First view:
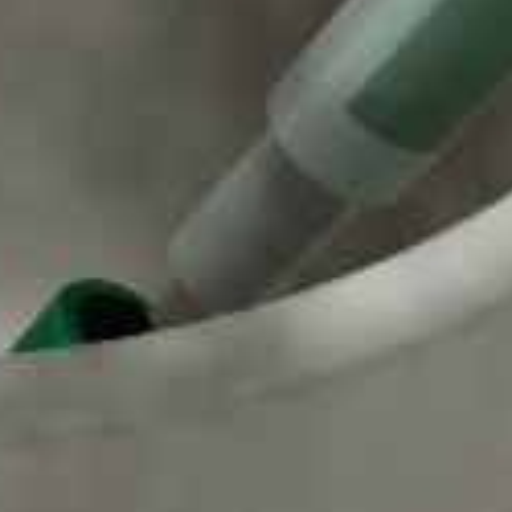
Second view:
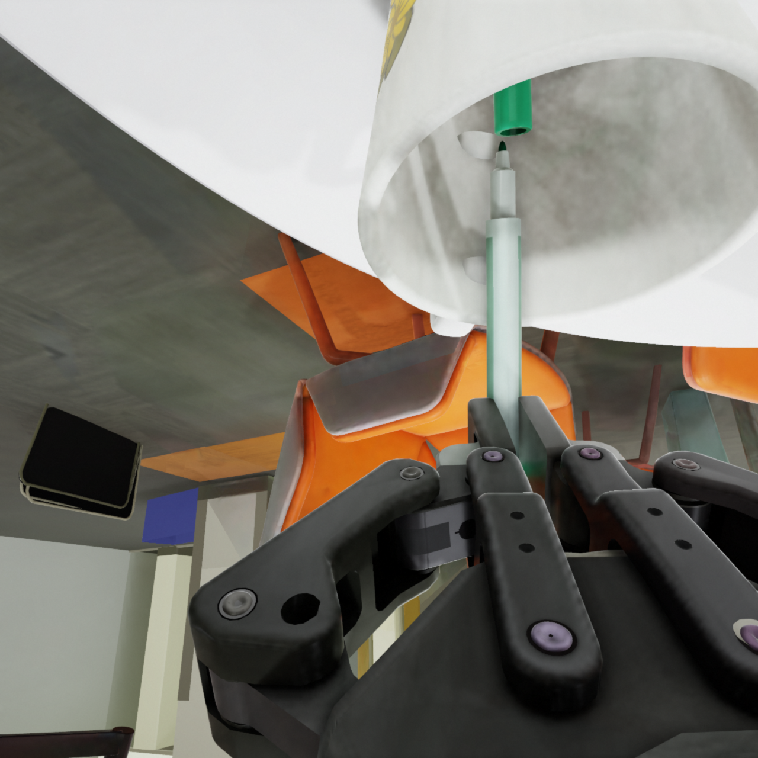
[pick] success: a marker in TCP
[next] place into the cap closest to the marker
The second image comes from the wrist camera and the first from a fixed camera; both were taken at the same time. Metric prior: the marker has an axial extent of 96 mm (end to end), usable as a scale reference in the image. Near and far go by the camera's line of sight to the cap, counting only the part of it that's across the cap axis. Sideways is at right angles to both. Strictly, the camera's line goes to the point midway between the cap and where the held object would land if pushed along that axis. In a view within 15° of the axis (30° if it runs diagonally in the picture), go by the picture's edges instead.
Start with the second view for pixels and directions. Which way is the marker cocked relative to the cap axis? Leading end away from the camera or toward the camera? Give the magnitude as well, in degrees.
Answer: Away, 0.7°

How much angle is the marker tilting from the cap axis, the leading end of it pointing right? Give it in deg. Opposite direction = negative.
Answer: +1.4

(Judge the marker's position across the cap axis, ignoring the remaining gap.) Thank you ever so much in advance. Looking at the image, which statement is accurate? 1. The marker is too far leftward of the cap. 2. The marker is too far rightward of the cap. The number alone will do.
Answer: 1

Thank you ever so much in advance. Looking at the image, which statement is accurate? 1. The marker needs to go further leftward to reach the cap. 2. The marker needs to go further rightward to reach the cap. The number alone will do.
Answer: 2
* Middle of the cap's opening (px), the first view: (122, 335)
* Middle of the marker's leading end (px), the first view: (144, 351)
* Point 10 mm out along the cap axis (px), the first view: (206, 240)
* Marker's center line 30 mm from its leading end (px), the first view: (423, 46)
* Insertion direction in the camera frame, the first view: [-0.46, 0.63, 0.62]
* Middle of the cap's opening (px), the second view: (513, 131)
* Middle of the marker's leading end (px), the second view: (502, 140)
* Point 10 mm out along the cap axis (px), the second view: (514, 169)
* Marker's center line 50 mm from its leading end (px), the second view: (503, 320)
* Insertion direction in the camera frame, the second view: [-0.07, -0.99, -0.16]
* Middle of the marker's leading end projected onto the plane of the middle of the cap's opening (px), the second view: (502, 133)
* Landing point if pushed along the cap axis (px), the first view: (127, 370)
